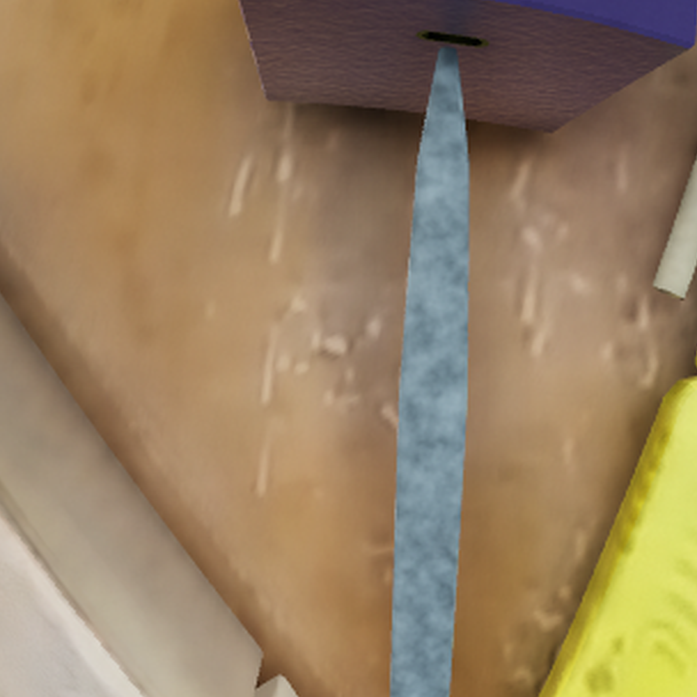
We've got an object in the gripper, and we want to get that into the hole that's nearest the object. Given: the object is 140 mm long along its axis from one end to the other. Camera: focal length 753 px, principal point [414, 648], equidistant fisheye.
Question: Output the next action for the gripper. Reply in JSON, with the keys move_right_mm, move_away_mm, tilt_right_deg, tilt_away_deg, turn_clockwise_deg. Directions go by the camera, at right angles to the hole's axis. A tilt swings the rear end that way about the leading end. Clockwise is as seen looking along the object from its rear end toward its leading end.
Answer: {"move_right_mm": 0.3, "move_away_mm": -0.4, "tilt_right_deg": -4, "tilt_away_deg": 0, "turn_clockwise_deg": 0}
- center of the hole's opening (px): [452, 39]
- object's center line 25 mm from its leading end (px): [437, 293]
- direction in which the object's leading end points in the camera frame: [0.04, -0.90, -0.43]
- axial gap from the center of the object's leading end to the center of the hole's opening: 1 mm
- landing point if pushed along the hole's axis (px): [448, 40]
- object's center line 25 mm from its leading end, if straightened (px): [421, 292]
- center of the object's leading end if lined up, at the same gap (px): [451, 48]
